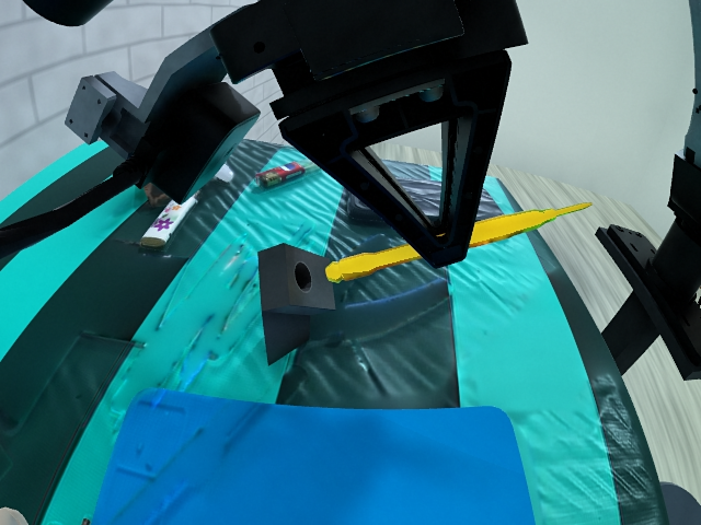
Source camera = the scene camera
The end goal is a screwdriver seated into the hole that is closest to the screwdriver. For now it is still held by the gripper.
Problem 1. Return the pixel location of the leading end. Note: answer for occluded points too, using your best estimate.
(327, 274)
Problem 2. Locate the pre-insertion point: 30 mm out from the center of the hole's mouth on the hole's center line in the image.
(365, 260)
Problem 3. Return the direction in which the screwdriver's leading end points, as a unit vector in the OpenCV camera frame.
[-0.95, 0.25, 0.20]
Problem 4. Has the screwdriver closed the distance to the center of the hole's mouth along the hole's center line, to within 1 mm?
no
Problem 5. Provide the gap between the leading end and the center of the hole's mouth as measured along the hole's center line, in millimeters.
9.6
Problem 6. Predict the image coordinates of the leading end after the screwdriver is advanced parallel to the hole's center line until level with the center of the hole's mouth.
(309, 278)
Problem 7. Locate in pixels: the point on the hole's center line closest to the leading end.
(321, 272)
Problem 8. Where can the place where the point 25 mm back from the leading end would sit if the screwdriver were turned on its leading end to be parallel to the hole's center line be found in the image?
(381, 260)
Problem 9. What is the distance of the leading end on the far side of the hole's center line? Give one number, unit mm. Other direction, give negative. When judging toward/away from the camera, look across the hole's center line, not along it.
4.4
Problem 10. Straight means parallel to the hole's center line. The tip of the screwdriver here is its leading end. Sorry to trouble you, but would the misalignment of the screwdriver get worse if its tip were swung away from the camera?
No
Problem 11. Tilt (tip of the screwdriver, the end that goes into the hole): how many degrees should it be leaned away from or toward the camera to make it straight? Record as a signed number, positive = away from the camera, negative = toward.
14°
